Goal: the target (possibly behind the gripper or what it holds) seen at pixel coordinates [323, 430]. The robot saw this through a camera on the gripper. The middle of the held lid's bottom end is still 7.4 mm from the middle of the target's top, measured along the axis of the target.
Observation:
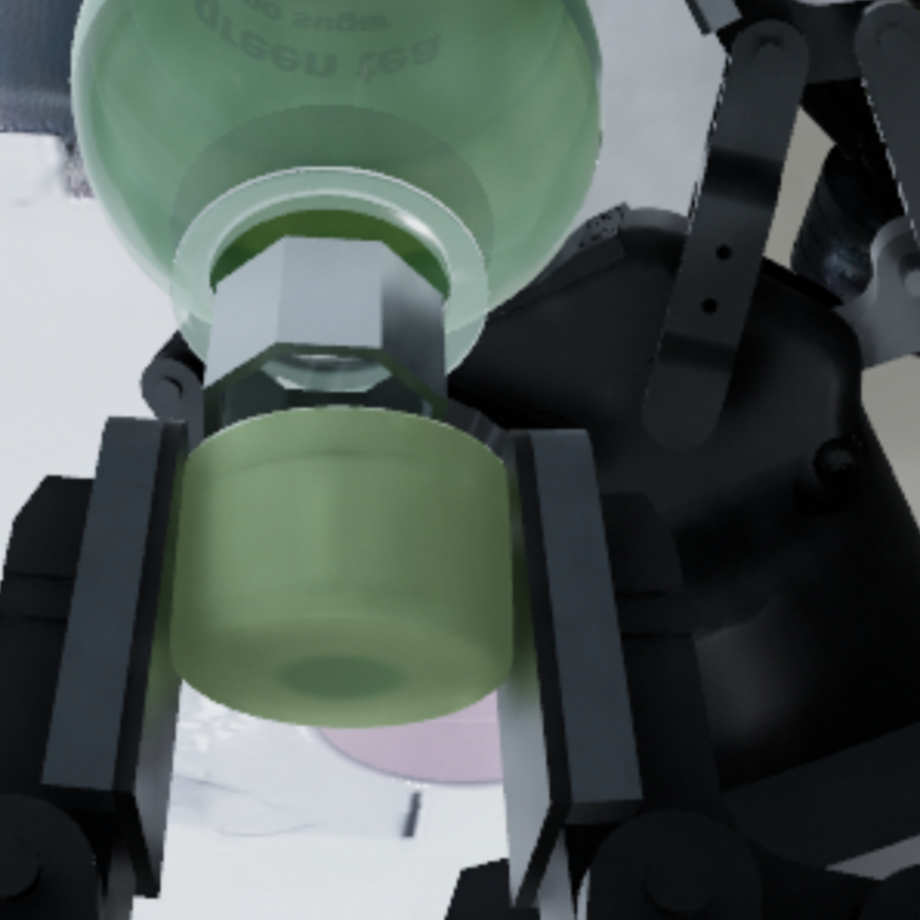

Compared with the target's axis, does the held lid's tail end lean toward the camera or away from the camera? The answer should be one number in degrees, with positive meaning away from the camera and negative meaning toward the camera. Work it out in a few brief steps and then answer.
If it were straight, the held lid would be seen about 50° from end-on
It's seen about 61° from end-on
Its tail end leans 61 - 50 = 11° away from the camera, so its leading end points toward the camera
Final answer: +11

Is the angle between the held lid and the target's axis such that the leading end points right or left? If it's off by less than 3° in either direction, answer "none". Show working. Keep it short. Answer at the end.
Leading end at (345, 491)
10 mm back along its center line: (342, 592)
If it were straight, that would be at (342, 580)
The difference has a component of 0.8 px right
At about 11.84 px/mm, that's 0.8 / 11.84 = 0.1 mm
Its tail end leans asin(0.1 / 10) = 1° that way, so its leading end points left
Final answer: none
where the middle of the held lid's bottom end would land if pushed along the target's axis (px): (347, 431)
